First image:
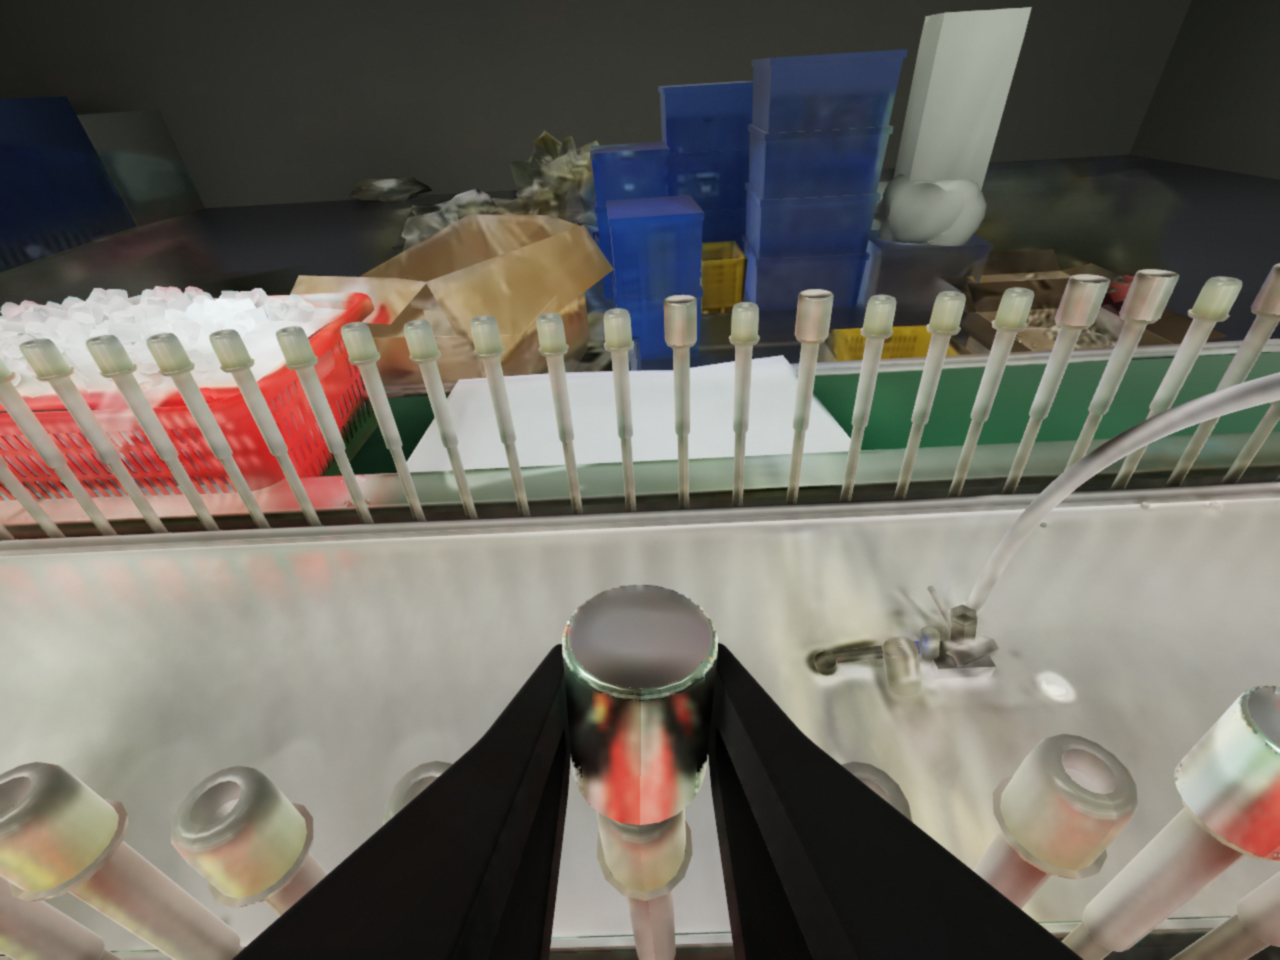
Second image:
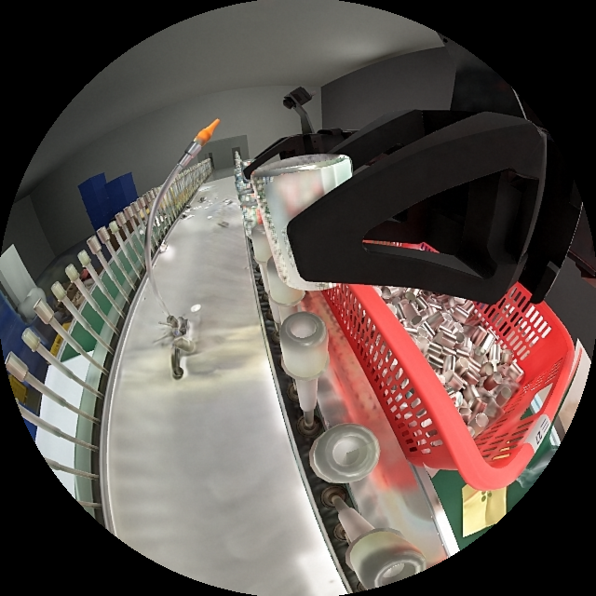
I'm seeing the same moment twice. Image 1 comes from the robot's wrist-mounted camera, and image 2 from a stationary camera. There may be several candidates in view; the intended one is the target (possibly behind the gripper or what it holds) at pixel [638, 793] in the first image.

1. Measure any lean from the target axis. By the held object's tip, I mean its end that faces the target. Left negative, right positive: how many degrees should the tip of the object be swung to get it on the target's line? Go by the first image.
4°
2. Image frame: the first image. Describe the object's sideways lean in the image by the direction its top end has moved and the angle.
Right, 4°
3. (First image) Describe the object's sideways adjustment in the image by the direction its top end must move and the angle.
Left, 4°
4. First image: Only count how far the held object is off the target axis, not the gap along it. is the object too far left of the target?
no
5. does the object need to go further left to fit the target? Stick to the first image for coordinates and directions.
yes
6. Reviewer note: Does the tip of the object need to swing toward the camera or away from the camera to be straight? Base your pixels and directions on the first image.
The tip needs to swing 7° away from the camera.
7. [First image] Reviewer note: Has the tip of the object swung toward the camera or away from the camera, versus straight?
The tip has swung 7° toward the camera.
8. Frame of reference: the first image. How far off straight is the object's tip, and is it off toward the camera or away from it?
7°, toward the camera
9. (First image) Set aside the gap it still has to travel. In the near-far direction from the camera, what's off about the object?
It's too near the camera.
